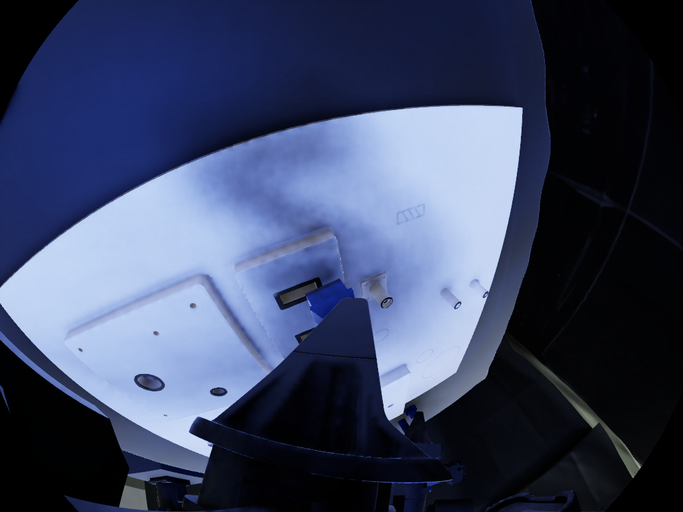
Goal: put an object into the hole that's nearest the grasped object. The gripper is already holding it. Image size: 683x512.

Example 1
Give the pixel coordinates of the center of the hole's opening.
(299, 293)

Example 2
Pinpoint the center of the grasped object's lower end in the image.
(323, 290)

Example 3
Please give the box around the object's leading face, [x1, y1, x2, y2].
[305, 278, 341, 302]

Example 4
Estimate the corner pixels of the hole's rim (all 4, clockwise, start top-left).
(279, 295), (315, 281), (318, 292), (283, 305)

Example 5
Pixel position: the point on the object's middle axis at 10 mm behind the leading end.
(332, 304)

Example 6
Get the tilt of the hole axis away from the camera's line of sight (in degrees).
43°

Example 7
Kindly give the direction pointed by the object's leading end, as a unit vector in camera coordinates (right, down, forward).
[-0.45, -0.55, 0.70]

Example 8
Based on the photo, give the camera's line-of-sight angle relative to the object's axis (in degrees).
49°

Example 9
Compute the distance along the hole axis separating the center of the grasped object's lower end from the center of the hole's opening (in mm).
5.7 mm

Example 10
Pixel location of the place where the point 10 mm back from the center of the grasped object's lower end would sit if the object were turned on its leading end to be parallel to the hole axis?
(331, 303)

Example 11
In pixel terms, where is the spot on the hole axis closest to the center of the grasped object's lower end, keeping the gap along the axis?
(302, 301)

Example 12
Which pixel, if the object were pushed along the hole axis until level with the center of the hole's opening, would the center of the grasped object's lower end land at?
(319, 283)

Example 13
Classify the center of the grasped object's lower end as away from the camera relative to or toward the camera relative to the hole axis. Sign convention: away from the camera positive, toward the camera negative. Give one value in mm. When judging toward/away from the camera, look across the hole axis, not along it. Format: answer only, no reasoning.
-0.4

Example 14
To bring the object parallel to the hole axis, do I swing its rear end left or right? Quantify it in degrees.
left, 3°

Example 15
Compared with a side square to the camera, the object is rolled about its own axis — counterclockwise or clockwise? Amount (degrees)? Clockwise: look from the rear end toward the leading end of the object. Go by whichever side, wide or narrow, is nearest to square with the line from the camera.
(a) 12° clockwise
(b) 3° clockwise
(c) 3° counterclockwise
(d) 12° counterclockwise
a

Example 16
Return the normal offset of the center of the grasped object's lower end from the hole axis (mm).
11.6 mm
